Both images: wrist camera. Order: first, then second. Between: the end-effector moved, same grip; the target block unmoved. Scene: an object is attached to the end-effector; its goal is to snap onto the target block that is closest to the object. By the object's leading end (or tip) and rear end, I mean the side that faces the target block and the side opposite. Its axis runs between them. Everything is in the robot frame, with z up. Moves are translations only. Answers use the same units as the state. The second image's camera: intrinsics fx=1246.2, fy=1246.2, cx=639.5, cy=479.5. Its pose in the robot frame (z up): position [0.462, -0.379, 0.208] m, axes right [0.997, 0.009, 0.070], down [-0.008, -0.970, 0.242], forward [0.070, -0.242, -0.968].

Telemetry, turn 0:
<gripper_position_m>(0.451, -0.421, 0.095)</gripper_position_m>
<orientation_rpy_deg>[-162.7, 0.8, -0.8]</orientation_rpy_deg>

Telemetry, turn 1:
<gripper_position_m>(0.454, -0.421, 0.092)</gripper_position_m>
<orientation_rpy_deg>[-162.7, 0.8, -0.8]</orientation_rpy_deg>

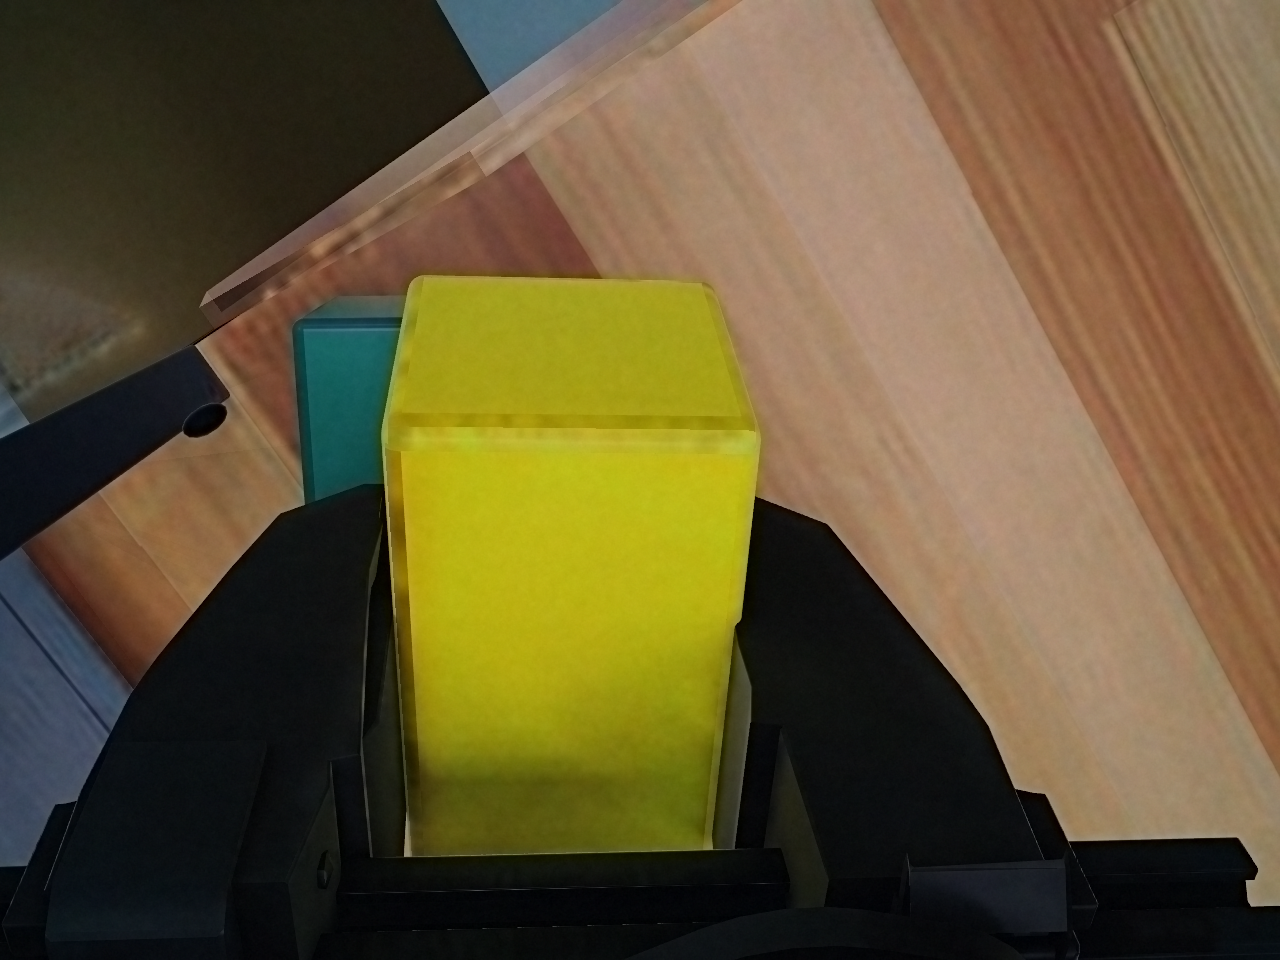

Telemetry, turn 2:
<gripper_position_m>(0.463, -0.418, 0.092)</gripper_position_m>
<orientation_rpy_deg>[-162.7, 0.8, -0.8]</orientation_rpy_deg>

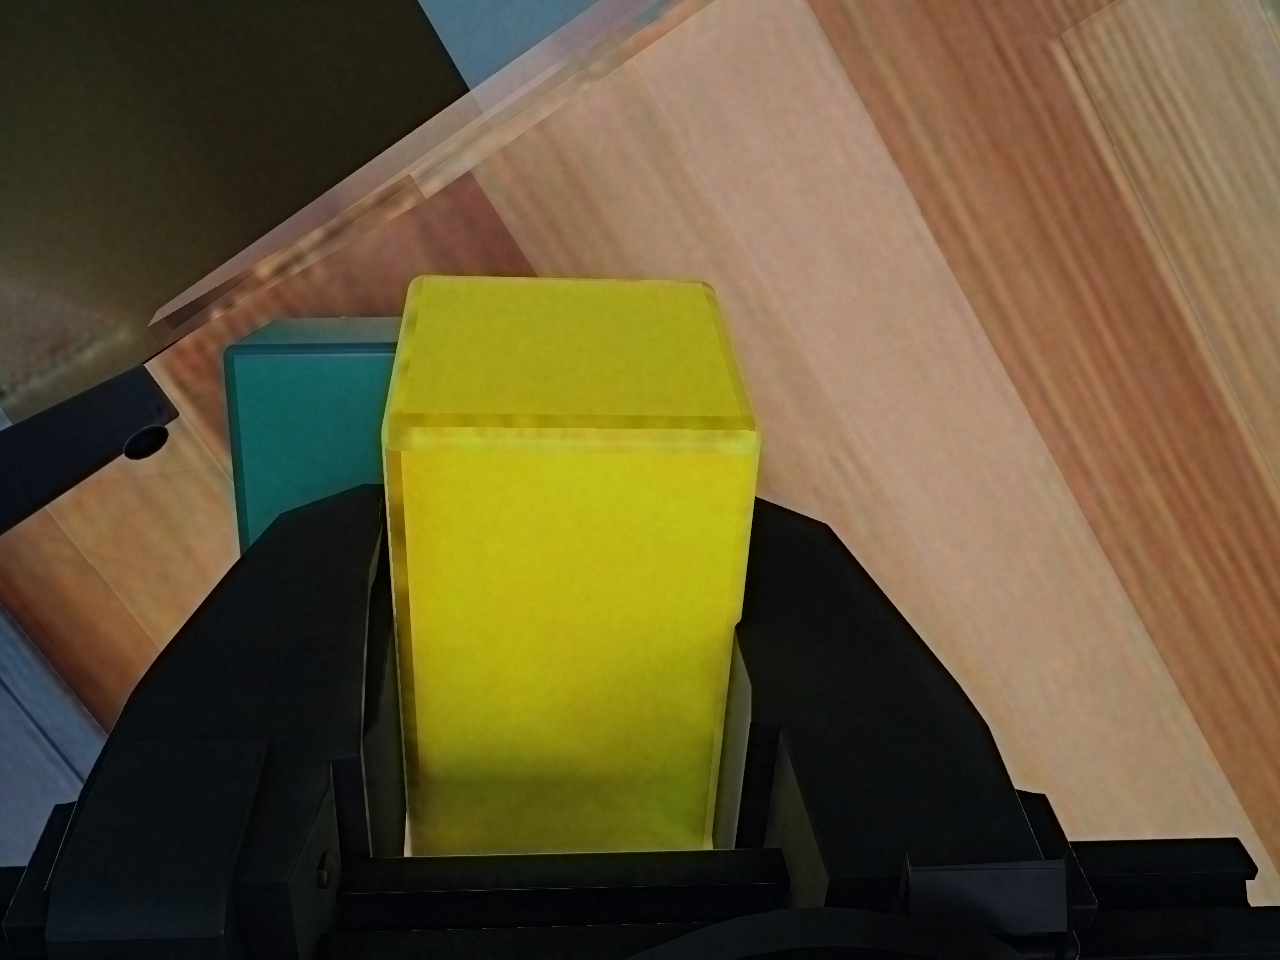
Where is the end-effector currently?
(0.463, -0.418, 0.092)
